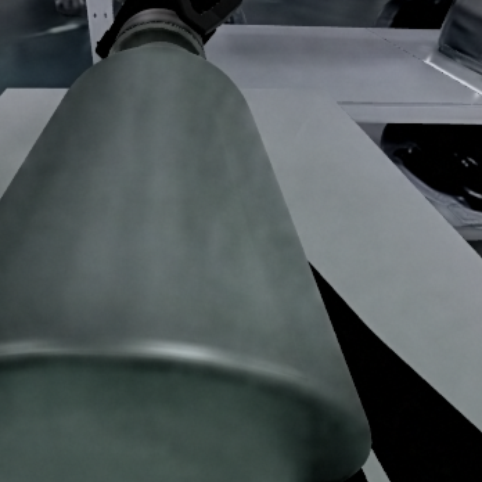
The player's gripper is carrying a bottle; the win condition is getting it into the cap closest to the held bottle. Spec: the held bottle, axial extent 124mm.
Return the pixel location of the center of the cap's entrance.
[156, 72]

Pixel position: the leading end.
[161, 81]

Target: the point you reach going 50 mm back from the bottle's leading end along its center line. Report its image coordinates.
[154, 146]

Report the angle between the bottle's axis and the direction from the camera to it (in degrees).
28 deg

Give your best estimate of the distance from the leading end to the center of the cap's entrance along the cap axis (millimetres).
5 mm

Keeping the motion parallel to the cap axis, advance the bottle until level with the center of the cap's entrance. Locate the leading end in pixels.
[161, 77]

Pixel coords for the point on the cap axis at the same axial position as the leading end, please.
[156, 76]

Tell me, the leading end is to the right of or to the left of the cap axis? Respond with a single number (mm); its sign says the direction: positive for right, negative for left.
3

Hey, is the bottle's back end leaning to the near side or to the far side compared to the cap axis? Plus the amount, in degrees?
0 deg

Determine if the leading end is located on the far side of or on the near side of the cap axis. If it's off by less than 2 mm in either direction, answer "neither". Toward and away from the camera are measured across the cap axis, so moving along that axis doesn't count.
far side
